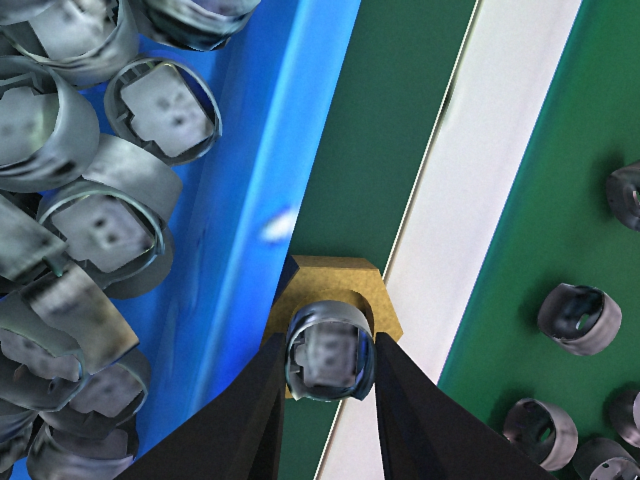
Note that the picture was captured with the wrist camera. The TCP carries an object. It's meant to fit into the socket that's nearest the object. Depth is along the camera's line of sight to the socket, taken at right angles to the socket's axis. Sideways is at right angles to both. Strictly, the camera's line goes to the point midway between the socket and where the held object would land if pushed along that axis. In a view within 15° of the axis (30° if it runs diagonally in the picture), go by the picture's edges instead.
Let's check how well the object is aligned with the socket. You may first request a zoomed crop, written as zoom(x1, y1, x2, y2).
zoom(210, 230, 420, 440)
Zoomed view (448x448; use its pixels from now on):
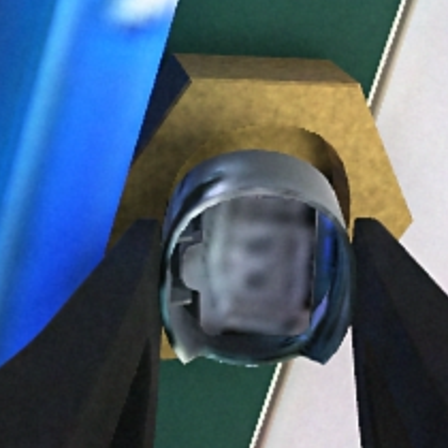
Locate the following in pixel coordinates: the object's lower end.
(252, 243)
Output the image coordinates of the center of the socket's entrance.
(259, 224)
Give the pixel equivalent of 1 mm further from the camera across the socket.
5.6
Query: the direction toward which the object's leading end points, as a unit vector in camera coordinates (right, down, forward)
[-0.04, -0.23, 0.97]
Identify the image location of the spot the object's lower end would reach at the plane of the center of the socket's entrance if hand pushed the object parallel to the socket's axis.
(231, 206)
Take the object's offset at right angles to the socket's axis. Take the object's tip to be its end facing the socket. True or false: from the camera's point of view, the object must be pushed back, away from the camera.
True
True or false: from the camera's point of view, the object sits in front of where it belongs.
True
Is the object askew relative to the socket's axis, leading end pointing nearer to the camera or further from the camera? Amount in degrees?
Further, 7°
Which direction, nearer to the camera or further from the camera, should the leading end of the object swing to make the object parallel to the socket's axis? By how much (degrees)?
Nearer, 7°
